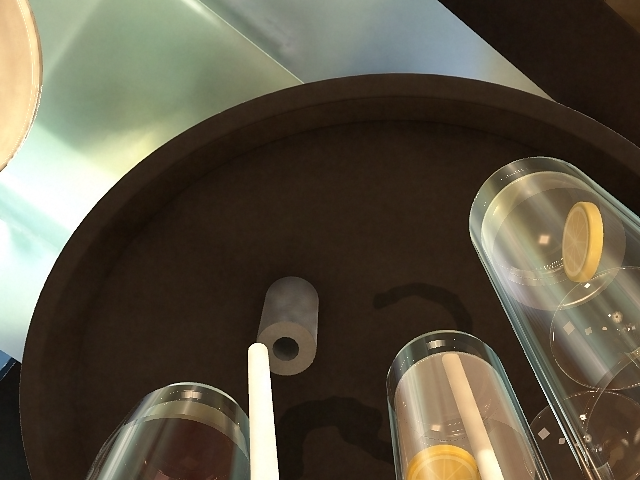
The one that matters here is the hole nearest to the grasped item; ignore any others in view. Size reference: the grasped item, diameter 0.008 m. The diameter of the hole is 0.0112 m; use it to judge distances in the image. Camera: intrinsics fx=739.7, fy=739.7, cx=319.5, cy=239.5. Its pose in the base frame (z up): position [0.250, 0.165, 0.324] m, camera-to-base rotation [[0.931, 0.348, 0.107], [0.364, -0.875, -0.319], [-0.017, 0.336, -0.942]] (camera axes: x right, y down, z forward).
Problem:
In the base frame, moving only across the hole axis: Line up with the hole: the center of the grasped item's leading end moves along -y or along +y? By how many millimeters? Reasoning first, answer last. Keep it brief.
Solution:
Move right ≈ 11.0 mm, along [0.98, 0.20, 0.00]
Move farther from the camera ≈ 1.1 mm, along [0.20, -0.98, 0.00]
y: 11.0 × 0.2 + 1.1 × -0.98 = 1.1 mm
Answer: +y, 1.1 mm
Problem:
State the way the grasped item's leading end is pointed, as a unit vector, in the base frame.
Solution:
[-0.08, -0.12, -0.99]
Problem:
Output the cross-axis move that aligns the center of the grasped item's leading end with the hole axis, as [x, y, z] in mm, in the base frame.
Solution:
[11.0, 1.2, 0.0]
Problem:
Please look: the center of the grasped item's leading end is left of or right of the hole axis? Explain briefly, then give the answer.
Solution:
Leading end at (257, 352), hole at (285, 349)
Gap along the axis ≈ 8.2 mm
Pushed straight in, it lands at (259, 342)
Its miss has a component of 26.7 px left
Scale that way ≈ 2.42 px/mm
Offset = 26.7 / 2.42 = 11.0 mm
Answer: left
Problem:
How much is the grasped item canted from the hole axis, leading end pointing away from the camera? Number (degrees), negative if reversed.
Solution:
6
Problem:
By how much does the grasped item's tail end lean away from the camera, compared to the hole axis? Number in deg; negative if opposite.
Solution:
-6
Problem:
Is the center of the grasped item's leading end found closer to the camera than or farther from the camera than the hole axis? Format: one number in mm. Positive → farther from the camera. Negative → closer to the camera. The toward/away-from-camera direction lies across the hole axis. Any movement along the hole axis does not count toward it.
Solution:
-1.1
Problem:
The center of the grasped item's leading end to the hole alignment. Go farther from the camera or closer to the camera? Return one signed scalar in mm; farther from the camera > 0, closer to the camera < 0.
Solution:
1.1
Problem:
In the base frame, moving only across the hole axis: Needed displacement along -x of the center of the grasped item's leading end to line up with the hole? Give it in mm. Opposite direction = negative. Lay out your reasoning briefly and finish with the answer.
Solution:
Move right ≈ 11.0 mm, along [0.98, 0.20, 0.00]
Move farther from the camera ≈ 1.1 mm, along [0.20, -0.98, 0.00]
x: 11.0 × 0.98 + 1.1 × 0.2 = 11.0 mm
Answer: -11.0
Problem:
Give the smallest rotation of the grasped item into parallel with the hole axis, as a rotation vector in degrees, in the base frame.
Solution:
[7, -5, 0]
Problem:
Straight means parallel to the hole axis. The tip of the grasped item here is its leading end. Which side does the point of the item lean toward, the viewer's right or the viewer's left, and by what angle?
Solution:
The viewer's left, 6°
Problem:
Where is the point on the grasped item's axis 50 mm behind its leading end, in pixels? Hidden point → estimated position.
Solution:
(261, 411)
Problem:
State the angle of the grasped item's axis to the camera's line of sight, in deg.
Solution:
24°
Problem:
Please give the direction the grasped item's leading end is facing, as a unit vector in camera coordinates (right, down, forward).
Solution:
[-0.10, -0.26, 0.96]
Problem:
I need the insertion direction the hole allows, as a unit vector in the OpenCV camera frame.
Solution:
[0.02, -0.34, 0.94]
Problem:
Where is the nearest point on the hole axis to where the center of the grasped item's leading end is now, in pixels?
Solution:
(284, 358)
